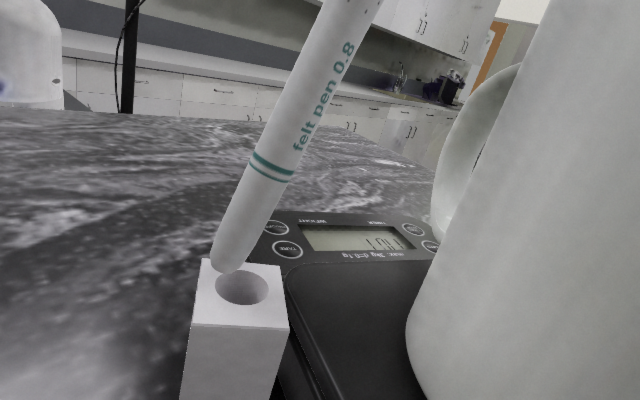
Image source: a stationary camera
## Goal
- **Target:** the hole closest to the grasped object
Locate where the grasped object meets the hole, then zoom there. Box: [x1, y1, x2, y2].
[70, 110, 310, 350]
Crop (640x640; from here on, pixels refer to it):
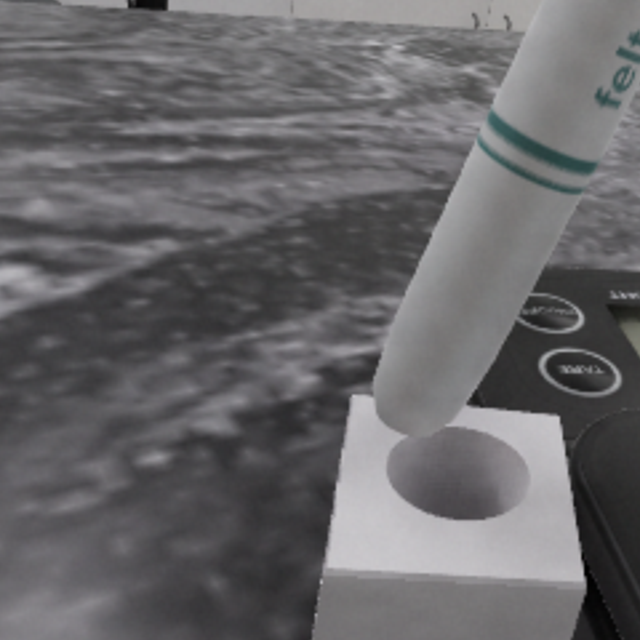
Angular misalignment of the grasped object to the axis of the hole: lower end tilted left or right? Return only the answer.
Left
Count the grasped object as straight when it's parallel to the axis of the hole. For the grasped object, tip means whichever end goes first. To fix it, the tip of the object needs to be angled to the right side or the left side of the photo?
It needs to be angled to the right side.
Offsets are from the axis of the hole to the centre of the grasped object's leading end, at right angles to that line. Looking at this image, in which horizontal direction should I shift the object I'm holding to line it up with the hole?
To the right.
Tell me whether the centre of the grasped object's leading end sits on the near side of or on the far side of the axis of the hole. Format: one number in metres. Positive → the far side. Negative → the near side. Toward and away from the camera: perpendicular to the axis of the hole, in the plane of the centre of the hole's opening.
-0.0006
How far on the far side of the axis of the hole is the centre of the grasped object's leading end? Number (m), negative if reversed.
-0.0006
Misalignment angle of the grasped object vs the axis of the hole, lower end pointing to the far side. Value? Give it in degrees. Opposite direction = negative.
-5
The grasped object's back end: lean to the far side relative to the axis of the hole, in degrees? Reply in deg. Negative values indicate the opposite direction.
5
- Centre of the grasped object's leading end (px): (403, 422)
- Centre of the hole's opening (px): (459, 470)
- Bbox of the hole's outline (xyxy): [386, 426, 530, 520]
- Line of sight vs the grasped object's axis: 59°
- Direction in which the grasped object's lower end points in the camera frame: [-0.47, 0.85, 0.26]
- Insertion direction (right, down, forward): [-0.26, 0.88, 0.39]
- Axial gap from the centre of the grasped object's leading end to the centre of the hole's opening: 0.0053 m
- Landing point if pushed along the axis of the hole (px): (395, 464)
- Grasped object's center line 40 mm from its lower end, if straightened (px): (477, 34)
